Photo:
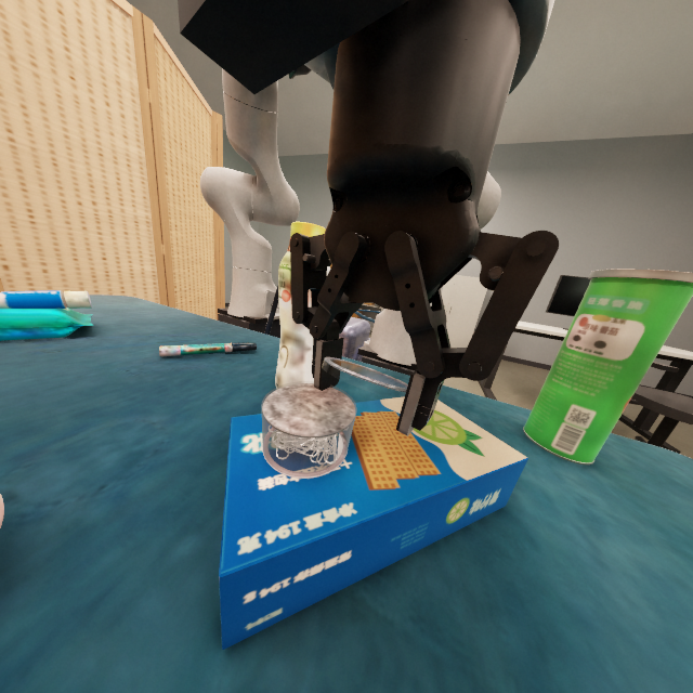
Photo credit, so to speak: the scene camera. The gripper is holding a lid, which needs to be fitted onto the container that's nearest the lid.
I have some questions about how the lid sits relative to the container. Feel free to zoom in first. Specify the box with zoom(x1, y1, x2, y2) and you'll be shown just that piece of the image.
zoom(220, 220, 530, 530)
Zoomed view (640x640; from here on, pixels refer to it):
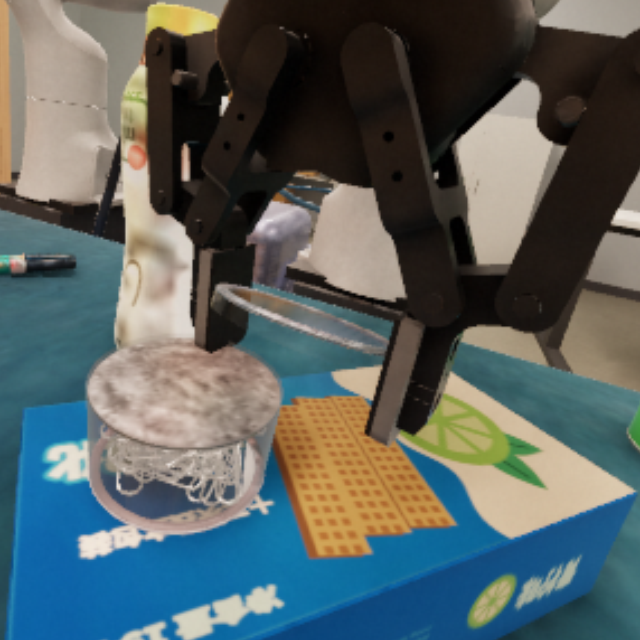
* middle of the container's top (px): (188, 382)
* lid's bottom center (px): (301, 333)
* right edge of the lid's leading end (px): (391, 364)
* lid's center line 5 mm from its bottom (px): (306, 318)
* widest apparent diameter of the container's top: 197 px
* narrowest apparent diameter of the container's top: 112 px
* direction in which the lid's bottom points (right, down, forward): [-0.33, 0.95, 0.03]
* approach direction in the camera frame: [-0.14, 0.95, 0.29]
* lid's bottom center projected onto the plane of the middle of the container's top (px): (292, 380)

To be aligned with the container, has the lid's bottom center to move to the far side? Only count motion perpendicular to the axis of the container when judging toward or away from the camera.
no

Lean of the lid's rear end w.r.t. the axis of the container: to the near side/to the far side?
far side

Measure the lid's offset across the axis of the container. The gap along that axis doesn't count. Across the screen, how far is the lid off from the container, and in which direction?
32 mm to the right
